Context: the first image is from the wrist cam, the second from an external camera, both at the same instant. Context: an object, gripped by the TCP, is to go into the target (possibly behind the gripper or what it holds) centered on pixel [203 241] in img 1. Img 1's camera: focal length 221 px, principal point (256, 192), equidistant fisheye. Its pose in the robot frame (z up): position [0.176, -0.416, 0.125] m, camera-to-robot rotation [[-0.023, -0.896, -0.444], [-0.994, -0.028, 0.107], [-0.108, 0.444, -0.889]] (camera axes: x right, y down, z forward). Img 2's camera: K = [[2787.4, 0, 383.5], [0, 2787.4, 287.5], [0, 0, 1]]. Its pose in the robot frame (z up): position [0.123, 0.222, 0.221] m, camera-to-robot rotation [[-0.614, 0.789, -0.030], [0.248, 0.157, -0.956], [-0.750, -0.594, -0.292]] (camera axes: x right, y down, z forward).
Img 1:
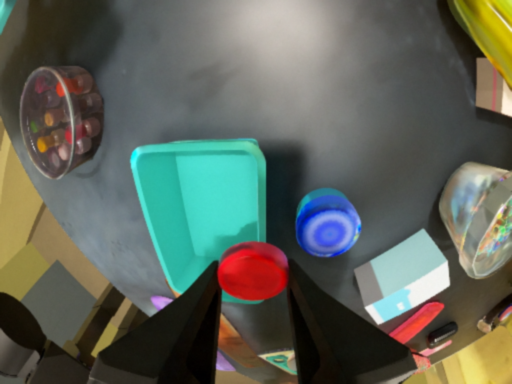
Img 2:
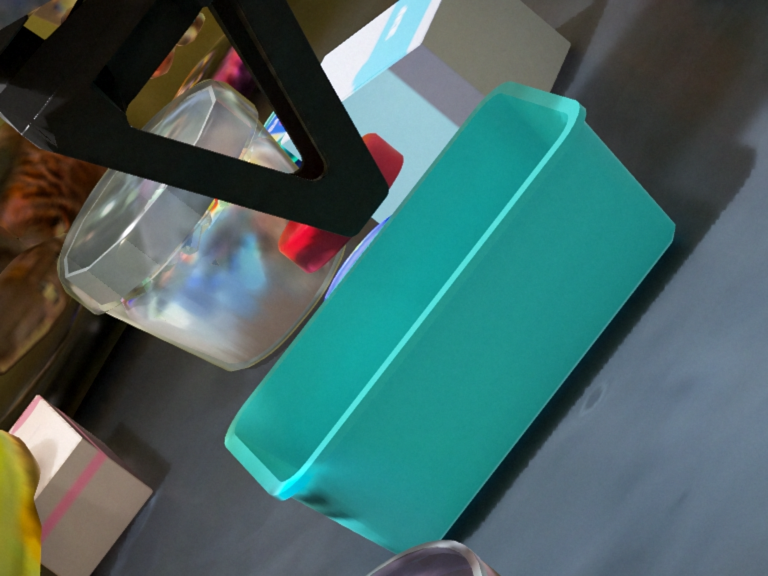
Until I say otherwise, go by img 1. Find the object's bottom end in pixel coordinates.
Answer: (253, 266)
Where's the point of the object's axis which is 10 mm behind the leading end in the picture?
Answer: (253, 281)
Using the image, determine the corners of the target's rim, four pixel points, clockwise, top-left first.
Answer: (133, 153), (257, 149), (260, 301), (175, 290)
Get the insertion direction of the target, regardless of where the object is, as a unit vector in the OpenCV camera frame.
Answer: [0.11, -0.44, 0.89]
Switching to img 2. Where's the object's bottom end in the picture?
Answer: (356, 215)
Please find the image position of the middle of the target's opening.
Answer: (395, 280)
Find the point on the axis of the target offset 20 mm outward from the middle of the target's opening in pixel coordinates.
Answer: (328, 226)
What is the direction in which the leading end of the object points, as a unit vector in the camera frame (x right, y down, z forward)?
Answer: [0.76, 0.62, 0.17]
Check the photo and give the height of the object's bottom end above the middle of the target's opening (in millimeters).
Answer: 8.6 mm
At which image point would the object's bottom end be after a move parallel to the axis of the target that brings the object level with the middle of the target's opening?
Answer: (384, 237)
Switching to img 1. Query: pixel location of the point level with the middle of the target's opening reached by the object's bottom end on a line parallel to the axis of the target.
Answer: (255, 255)
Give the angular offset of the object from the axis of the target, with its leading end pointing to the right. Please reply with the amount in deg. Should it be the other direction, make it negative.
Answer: -7
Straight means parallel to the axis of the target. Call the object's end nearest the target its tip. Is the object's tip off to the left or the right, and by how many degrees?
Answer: The left, 7°
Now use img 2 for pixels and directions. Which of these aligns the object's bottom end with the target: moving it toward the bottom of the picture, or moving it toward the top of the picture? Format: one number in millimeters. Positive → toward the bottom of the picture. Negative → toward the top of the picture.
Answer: 6.0
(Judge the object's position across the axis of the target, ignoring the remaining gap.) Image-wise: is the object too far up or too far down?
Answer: Too far up
